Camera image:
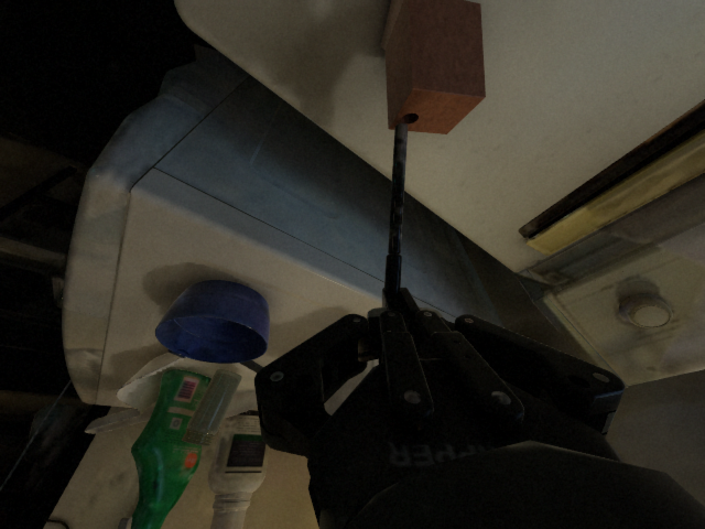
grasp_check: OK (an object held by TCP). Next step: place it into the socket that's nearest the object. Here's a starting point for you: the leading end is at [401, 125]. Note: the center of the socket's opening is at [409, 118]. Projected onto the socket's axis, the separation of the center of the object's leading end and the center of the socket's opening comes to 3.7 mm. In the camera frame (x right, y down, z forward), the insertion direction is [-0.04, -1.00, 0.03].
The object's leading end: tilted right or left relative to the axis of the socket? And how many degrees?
Right, 6 degrees
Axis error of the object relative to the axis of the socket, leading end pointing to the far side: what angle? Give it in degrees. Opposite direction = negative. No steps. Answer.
-3
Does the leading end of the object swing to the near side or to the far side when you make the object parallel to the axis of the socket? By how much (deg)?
Far side, 3 degrees
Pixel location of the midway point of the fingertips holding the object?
[393, 299]
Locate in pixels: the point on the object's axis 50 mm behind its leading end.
[397, 203]
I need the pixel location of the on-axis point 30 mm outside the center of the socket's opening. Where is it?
[411, 164]
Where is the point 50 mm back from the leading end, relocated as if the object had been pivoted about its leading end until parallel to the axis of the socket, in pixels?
[404, 202]
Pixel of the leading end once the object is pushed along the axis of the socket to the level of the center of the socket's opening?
[401, 119]
